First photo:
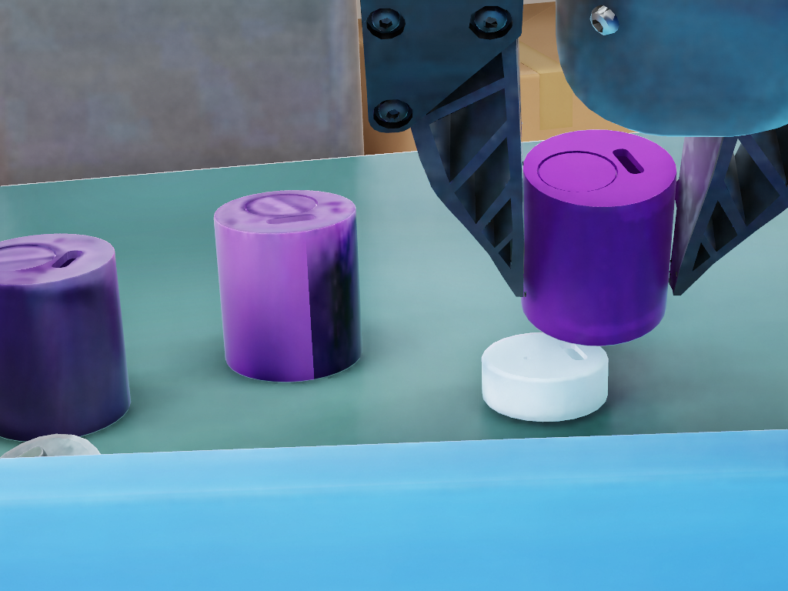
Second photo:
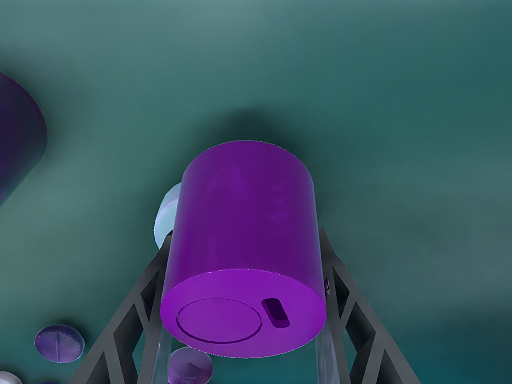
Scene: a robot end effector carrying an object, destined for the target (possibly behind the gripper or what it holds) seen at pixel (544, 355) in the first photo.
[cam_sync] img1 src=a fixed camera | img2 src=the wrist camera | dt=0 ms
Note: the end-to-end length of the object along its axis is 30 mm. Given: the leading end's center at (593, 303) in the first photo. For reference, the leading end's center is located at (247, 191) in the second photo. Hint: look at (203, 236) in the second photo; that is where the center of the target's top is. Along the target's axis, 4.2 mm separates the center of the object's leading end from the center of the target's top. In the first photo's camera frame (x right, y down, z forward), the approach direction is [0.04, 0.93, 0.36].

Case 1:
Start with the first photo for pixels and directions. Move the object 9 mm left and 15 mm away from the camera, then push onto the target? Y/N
No. That move goes the wrong way. Swing the object's rear end 14° away from the camera, pivoting on its leading end. Move the object 9 mm left and 15 mm towards the camera. Then guide it straight on.
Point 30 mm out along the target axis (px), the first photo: (544, 197)
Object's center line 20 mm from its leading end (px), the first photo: (597, 214)
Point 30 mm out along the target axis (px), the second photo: (185, 334)
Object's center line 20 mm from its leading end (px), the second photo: (244, 269)
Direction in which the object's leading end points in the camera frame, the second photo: [0.01, -0.70, 0.71]
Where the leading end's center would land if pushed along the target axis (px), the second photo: (247, 181)
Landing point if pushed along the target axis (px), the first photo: (593, 323)
